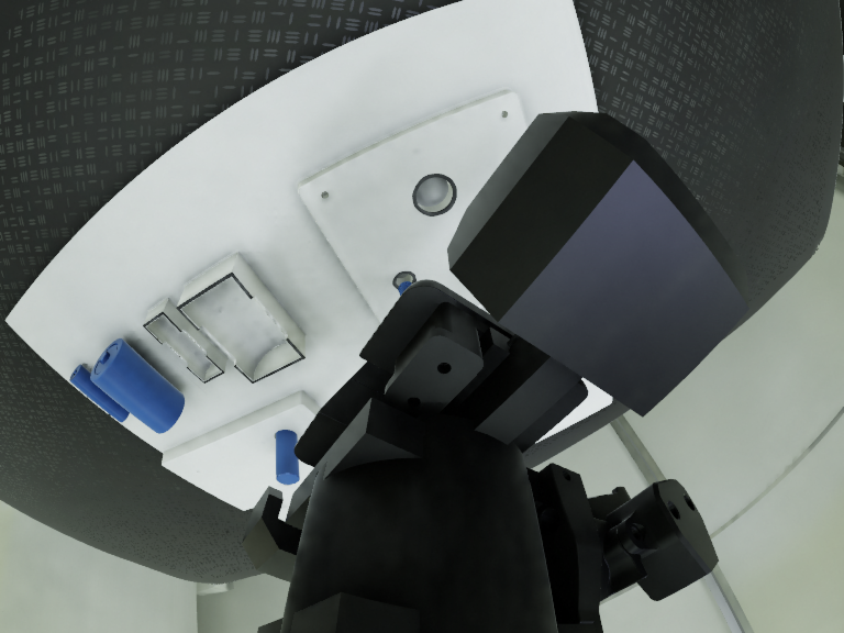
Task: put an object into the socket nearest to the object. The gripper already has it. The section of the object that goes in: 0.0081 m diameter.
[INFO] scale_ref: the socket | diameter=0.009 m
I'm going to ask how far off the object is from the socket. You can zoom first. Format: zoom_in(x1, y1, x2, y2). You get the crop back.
zoom_in(340, 220, 450, 330)
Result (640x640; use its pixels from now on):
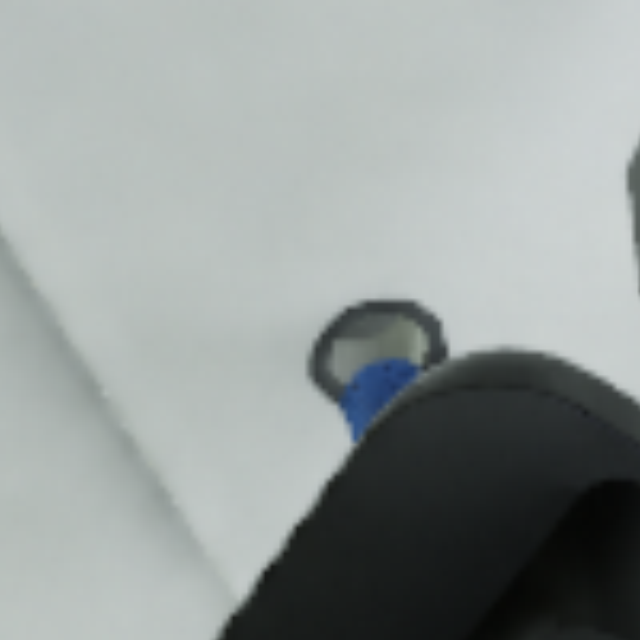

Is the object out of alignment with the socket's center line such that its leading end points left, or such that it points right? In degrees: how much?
Unclear from this view: somewhere between 23° left and 6° right. I'd look again from closer, or from another side.

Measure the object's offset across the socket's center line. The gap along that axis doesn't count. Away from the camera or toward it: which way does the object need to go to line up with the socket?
away

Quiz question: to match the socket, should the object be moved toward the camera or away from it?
Away from it

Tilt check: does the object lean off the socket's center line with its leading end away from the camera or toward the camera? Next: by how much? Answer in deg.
Unclear from this view: somewhere between 29° toward and 0°. A closer look or another angle would help.

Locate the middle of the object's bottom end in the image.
(386, 396)

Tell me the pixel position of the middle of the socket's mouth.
(379, 356)

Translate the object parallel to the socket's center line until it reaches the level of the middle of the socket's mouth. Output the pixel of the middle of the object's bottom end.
(354, 310)
